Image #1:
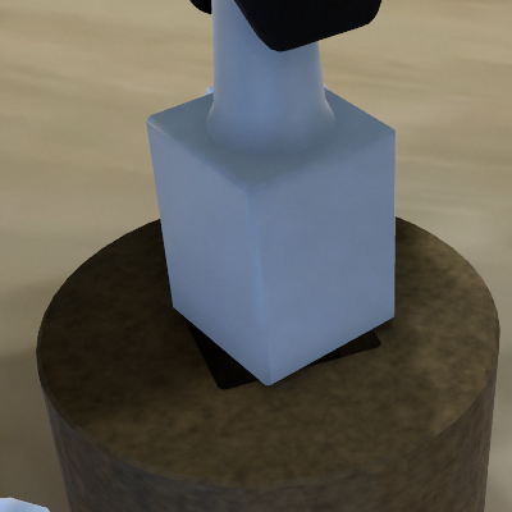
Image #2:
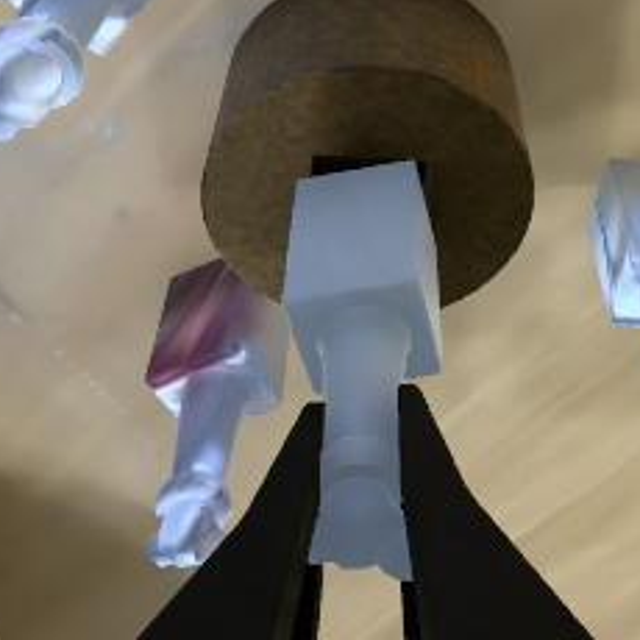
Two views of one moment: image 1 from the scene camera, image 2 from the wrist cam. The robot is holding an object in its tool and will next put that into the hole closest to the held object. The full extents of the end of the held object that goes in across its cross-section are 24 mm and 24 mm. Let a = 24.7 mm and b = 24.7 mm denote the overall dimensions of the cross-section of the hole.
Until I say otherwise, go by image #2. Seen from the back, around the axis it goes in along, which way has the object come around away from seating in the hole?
Counterclockwise

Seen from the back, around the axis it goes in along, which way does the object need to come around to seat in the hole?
Clockwise

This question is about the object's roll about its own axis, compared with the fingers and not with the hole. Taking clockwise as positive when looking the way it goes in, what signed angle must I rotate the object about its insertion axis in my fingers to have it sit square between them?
11.8°

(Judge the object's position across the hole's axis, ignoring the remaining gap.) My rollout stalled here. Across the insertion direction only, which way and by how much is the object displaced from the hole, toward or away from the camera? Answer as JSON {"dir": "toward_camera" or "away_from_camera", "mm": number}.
{"dir": "away_from_camera", "mm": 1.5}
